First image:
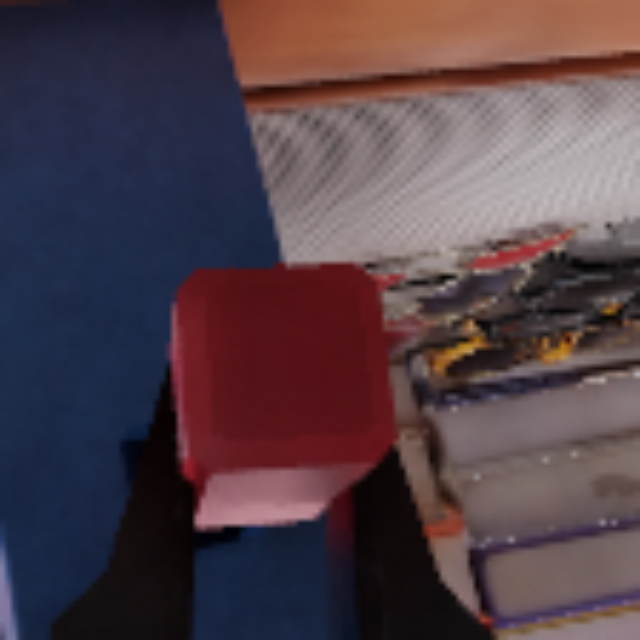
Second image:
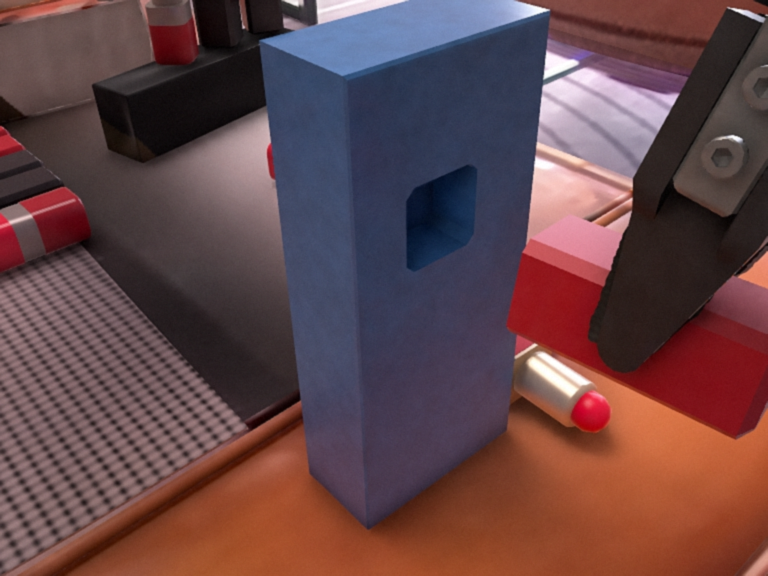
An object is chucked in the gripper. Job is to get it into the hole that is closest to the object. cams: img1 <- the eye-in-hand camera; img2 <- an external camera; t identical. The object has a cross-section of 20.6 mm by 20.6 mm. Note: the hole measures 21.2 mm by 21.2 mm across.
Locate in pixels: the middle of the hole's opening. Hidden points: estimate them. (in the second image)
(442, 218)
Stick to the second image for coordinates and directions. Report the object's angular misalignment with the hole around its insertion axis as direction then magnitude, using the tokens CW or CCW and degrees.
CW 9
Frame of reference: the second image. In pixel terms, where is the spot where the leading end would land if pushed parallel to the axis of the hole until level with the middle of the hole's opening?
(440, 218)
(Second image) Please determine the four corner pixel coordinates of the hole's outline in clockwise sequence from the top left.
(406, 191), (478, 160), (473, 241), (406, 276)
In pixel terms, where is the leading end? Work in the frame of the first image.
(245, 448)
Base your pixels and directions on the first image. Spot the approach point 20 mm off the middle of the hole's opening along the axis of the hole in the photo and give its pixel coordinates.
(226, 459)
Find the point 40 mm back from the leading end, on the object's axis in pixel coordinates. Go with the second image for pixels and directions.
(743, 359)
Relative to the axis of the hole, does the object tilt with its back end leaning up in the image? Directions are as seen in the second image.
yes
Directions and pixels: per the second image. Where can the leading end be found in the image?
(539, 272)
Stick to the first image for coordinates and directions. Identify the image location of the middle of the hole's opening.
(194, 481)
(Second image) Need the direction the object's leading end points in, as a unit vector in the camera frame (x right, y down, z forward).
[-0.78, -0.39, 0.50]
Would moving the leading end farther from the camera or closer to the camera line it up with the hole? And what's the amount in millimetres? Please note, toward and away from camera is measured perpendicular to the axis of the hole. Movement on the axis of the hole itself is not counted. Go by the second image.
farther, 0.4 mm
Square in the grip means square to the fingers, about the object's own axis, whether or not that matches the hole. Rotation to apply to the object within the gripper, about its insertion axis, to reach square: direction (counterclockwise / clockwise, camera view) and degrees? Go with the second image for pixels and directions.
clockwise, 7°
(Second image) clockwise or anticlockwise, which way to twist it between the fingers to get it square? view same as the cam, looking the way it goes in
clockwise
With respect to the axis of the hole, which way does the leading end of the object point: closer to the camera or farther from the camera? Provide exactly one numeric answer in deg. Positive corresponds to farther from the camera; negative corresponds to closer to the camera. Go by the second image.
-10
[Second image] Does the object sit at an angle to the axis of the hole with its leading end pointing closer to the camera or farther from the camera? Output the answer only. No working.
closer
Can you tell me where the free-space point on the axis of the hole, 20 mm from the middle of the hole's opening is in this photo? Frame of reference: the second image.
(510, 255)
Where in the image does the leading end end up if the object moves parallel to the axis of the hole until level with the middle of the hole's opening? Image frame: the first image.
(196, 481)
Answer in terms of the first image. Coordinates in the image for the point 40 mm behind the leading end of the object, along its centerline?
(280, 375)
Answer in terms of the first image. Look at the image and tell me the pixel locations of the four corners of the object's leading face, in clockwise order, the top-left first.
(165, 380), (311, 371), (326, 518), (174, 530)
